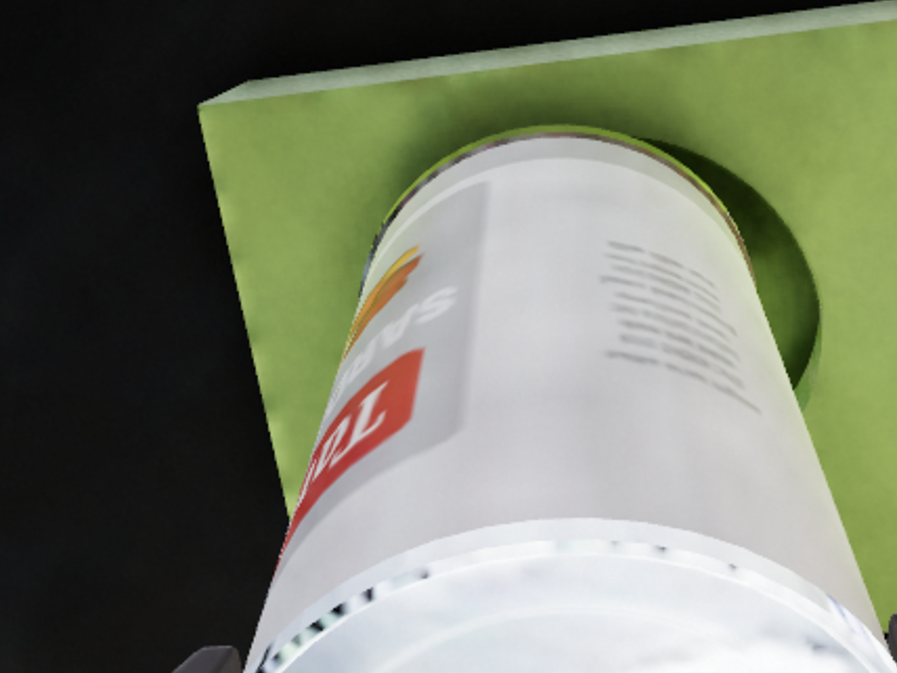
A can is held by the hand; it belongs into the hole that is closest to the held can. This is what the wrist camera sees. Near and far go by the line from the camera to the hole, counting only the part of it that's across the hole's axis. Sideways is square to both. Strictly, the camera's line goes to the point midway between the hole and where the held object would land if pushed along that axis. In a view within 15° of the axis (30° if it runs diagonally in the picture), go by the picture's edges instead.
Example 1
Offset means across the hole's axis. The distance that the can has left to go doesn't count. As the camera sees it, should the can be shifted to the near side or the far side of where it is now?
the far side
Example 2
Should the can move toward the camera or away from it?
away
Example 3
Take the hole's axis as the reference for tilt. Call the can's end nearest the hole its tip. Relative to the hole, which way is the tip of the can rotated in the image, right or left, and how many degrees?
Left, 11 degrees
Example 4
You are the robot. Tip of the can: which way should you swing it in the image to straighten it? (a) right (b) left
a
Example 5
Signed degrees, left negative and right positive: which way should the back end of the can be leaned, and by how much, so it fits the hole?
-11°
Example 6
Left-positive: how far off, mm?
8.5 mm
